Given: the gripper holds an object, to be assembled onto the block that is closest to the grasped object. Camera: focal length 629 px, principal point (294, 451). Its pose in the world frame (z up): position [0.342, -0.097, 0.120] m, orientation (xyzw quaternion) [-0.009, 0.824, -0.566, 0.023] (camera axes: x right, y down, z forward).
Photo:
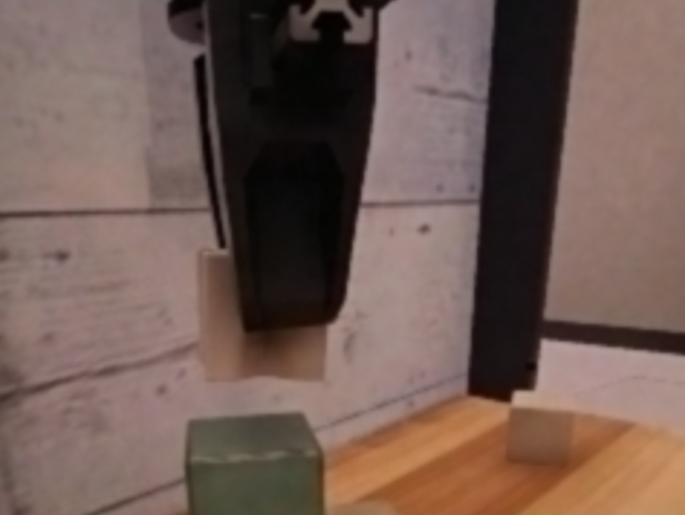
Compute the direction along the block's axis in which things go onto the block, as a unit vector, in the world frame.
[0.00, 0.00, -1.00]
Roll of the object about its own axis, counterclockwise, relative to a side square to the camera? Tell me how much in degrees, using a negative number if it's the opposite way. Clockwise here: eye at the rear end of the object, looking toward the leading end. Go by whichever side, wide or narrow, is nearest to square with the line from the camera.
7
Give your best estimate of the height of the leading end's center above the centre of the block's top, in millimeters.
15.3 mm
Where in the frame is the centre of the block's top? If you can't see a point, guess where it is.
(250, 432)
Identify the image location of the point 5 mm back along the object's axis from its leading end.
(258, 345)
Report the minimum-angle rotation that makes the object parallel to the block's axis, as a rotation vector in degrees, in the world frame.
[-2, 3, 0]
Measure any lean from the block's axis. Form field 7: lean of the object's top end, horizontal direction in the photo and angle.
Right, 4°
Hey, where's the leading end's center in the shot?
(258, 368)
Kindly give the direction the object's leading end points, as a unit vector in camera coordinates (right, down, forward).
[-0.03, 0.94, 0.34]
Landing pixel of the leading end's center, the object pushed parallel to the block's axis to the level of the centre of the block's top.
(261, 434)
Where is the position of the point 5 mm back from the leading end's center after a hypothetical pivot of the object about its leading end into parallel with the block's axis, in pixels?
(257, 345)
